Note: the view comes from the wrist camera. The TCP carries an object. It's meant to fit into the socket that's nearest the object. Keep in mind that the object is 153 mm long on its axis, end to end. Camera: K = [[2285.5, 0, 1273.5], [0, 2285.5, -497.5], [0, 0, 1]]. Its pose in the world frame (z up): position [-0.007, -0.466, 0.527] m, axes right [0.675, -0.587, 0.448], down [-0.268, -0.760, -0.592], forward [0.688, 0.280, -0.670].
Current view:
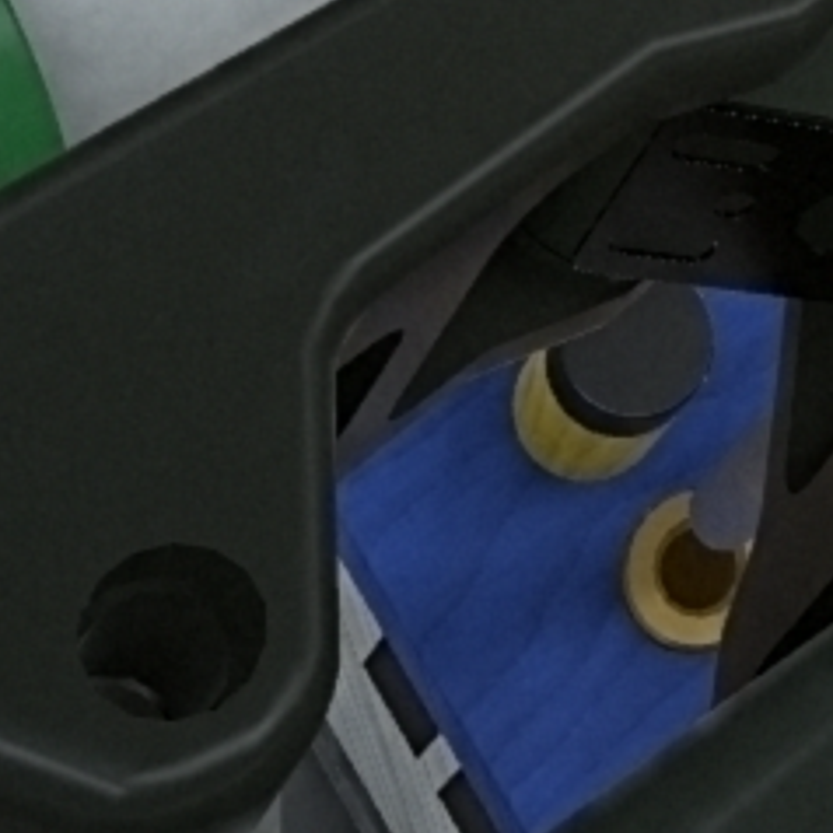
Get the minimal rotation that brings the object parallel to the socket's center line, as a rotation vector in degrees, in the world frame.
[1, -5, 0]
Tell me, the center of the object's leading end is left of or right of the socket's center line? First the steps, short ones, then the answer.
Leading end at (718,517), socket at (700,566)
Gap along the axis ≈ 12.4 mm
Pushed straight in, it lands at (686,550)
Its miss has a component of 16.3 px left
Scale that way ≈ 8.95 px/mm
Offset = 16.3 / 8.95 = 1.8 mm
Answer: left
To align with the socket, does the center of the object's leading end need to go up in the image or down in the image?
down
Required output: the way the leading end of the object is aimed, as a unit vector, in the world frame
[-0.09, -0.02, -1.00]
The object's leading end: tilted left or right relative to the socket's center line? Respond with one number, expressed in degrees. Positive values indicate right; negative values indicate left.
-3
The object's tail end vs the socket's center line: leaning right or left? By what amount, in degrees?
right, 3°
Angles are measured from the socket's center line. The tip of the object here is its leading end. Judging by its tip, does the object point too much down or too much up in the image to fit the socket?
down
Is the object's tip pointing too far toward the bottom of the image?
Yes
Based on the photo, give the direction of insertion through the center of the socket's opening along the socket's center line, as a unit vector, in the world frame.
[0.00, 0.00, -1.00]
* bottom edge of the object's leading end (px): (713,553)
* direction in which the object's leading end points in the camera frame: [-0.50, 0.63, 0.60]
